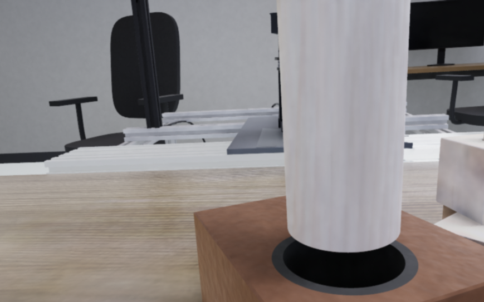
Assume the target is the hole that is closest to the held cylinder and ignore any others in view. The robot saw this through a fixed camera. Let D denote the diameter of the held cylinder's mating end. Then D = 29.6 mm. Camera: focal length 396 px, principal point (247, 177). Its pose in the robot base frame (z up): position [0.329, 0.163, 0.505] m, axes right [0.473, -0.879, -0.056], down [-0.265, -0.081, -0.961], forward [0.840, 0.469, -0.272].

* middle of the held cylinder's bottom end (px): (342, 226)
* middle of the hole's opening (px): (342, 256)
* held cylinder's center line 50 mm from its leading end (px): (342, 32)
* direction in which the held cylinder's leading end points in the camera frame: [0.07, 0.95, 0.30]
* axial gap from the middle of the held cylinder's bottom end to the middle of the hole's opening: 7.7 mm
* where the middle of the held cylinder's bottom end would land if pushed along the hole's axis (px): (341, 252)
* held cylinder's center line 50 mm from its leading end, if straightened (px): (344, 32)
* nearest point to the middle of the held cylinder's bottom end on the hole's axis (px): (342, 230)

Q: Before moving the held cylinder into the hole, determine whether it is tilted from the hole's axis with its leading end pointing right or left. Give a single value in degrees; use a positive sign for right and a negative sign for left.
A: 0

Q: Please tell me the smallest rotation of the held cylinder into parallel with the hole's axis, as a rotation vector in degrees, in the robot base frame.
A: [0, 2, 0]

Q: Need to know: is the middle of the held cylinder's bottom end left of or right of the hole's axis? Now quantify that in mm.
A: 0.0 mm

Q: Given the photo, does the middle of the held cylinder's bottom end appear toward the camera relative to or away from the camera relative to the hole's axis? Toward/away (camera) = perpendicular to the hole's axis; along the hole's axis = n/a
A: away

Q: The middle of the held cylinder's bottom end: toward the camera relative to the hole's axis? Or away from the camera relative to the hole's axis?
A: away

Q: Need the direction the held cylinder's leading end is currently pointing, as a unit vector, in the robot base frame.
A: [0.03, 0.00, -1.00]

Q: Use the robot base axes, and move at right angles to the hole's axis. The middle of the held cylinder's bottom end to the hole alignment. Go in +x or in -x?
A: -x

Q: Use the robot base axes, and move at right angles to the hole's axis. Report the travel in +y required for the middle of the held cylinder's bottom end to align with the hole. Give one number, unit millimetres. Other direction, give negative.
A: -0.6

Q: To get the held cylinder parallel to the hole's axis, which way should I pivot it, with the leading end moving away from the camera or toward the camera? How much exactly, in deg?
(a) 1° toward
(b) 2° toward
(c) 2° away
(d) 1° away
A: b

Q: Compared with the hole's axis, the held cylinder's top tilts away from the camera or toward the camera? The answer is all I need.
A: toward
